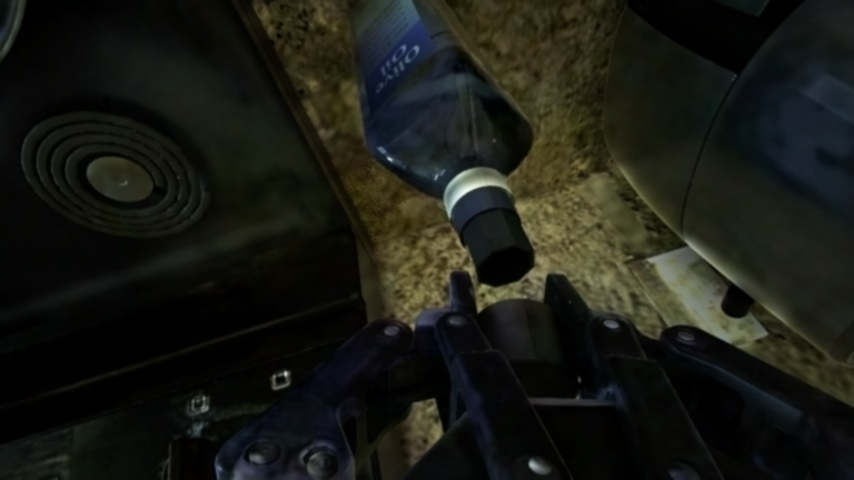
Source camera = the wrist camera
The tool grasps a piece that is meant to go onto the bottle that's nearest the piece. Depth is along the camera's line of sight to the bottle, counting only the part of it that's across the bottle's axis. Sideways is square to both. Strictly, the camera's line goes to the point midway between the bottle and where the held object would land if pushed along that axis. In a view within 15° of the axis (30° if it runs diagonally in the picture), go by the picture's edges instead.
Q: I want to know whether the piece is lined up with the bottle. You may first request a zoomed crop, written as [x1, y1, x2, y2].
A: [370, 190, 640, 460]
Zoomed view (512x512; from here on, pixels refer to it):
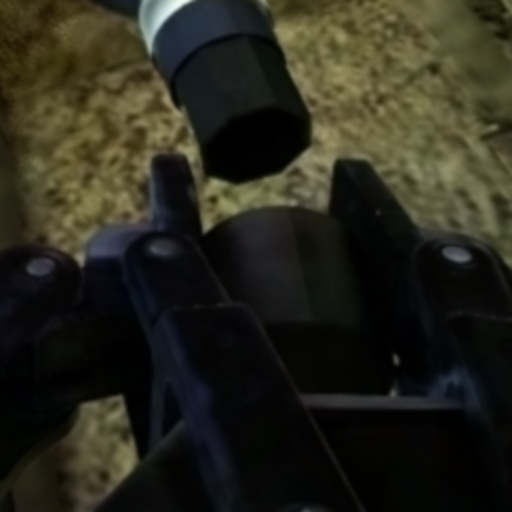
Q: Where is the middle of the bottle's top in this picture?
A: (256, 146)
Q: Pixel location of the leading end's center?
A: (274, 268)
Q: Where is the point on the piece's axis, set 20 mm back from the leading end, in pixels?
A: (290, 358)
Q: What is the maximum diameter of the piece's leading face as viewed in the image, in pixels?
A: 176 px
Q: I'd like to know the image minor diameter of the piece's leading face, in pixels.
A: 120 px
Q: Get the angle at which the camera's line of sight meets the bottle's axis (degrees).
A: 53°
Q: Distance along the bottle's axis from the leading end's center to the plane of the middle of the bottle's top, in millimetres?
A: 33.0 mm
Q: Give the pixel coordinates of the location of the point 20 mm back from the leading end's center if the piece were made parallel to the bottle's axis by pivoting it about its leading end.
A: (313, 368)
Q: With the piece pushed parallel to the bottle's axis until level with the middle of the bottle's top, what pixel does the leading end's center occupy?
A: (223, 137)
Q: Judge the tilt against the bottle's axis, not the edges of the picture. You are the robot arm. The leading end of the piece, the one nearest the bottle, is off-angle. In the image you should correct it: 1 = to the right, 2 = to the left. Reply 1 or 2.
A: 2
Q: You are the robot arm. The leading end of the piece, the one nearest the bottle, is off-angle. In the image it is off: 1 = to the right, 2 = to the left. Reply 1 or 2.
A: 1
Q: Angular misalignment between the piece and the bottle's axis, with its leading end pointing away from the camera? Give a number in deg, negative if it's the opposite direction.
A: 14
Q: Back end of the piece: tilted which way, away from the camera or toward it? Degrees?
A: Toward the camera, 14°
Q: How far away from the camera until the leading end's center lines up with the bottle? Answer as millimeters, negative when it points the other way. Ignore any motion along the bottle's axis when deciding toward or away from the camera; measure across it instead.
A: 7.0
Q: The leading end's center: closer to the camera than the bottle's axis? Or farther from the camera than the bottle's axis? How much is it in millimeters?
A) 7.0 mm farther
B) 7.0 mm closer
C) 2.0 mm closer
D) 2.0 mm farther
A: B
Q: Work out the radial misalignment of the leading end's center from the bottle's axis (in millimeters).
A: 9.1 mm
